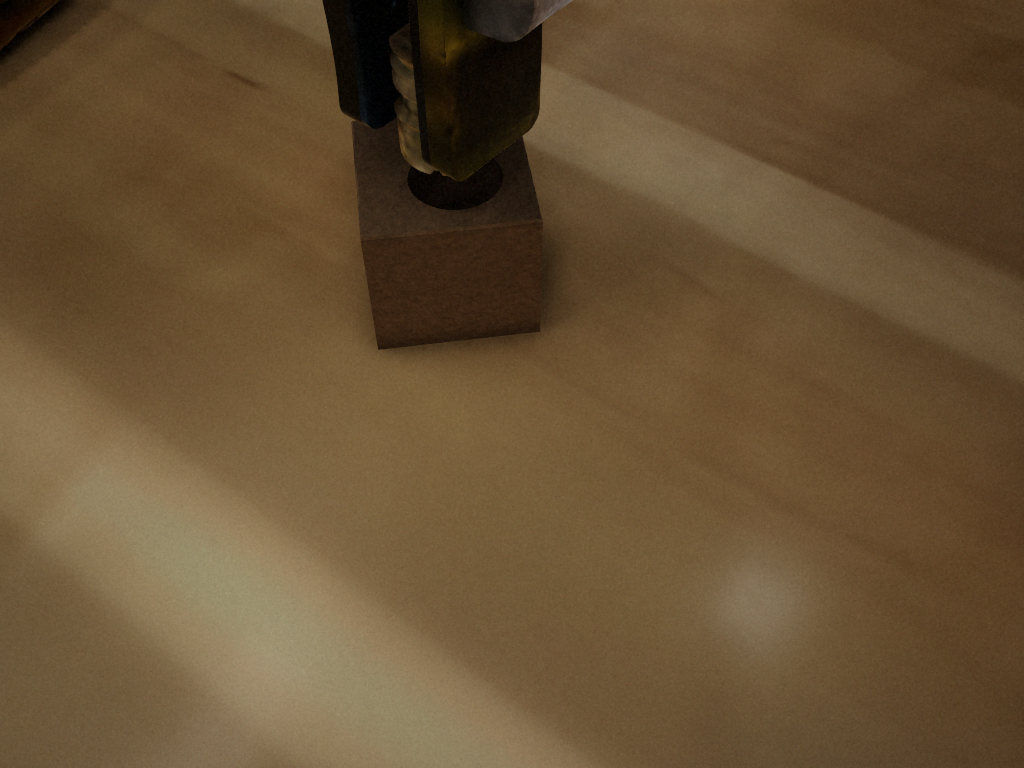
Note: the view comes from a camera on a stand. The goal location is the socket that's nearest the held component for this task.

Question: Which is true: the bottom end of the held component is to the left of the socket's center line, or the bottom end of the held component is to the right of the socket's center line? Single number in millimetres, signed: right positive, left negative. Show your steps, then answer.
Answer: Bottom at (447, 149), socket at (455, 177)
Gap along the axis ≈ 7.6 mm
Pushed straight in, it lands at (449, 184)
Its miss has a component of 6.3 px left
Scale that way ≈ 5.73 px/mm
Offset = 6.3 / 5.73 = 1.1 mm
So: -1.1
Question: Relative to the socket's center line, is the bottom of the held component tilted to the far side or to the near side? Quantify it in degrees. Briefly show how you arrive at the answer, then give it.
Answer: Bottom at (447, 149)
10 mm back along its center line: (442, 100)
If it were straight, that would be at (443, 100)
The difference has a component of 0.7 px to the near side
At about 3.82 px/mm, that's 0.7 / 3.82 = 0.2 mm
Its back end leans asin(0.2 / 10) = 1° that way, so its bottom points to the far side
So: 1° to the far side
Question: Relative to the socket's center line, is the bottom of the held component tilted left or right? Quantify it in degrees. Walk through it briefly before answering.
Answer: Bottom at (447, 149)
10 mm back along its center line: (442, 100)
If it were straight, that would be at (443, 100)
The difference has a component of 1.5 px left
At about 6.22 px/mm, that's 1.5 / 6.22 = 0.2 mm
Its back end leans asin(0.2 / 10) = 1° that way, so its bottom points right
So: 1° right
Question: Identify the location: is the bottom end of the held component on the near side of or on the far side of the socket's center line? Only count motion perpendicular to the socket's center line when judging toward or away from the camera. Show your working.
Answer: Bottom at (447, 149), socket at (455, 177)
Gap along the axis ≈ 7.6 mm
Pushed straight in, it lands at (449, 184)
Its miss has a component of 6.6 px to the near side
Scale that way ≈ 3.79 px/mm
Offset = 6.6 / 3.79 = 1.7 mm
So: near side
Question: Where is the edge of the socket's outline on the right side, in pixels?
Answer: (503, 174)
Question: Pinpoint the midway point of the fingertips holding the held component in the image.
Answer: (440, 120)
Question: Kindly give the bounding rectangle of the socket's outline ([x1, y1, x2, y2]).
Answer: [407, 146, 503, 210]
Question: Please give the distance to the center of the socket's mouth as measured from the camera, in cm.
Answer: 18.9 cm
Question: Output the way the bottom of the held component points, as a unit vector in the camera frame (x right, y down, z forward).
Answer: [0.03, 0.61, 0.80]
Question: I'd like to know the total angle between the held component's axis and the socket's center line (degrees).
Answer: 2
